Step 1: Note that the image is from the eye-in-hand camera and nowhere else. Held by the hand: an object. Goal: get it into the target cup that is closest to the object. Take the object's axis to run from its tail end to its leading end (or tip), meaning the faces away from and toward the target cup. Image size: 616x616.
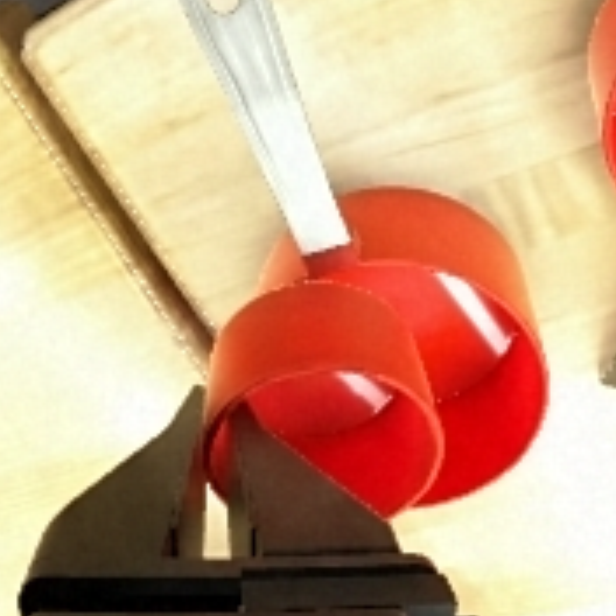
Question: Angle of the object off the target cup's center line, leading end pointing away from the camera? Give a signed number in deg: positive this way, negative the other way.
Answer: 0

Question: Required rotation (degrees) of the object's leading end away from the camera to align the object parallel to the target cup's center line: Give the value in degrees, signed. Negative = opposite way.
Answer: 0

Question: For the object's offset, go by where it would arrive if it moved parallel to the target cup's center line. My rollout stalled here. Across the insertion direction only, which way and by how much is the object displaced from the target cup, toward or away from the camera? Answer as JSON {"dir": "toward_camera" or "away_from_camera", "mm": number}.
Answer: {"dir": "toward_camera", "mm": 17.6}

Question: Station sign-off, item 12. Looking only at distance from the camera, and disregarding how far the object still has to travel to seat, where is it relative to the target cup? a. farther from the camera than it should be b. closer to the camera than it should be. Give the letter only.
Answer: b

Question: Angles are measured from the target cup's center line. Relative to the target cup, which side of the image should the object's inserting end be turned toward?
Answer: Right

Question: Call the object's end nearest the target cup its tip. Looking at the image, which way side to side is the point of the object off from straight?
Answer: Left

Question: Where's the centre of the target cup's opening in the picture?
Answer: [389, 401]

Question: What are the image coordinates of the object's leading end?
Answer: [313, 362]

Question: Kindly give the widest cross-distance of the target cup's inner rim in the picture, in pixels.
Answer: 306 px

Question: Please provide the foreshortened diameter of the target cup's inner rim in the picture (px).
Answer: 238 px

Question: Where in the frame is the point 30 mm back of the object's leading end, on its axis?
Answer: [321, 445]

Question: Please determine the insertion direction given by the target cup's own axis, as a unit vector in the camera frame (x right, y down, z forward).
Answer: [0.14, -0.64, 0.76]

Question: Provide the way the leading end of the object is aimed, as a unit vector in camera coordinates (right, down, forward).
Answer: [-0.03, -0.65, 0.76]

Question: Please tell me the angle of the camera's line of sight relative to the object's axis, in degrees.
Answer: 38°

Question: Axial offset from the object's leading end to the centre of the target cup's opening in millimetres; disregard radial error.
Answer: 9.1 mm

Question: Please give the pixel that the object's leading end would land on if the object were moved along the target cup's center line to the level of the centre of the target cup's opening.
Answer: [316, 340]
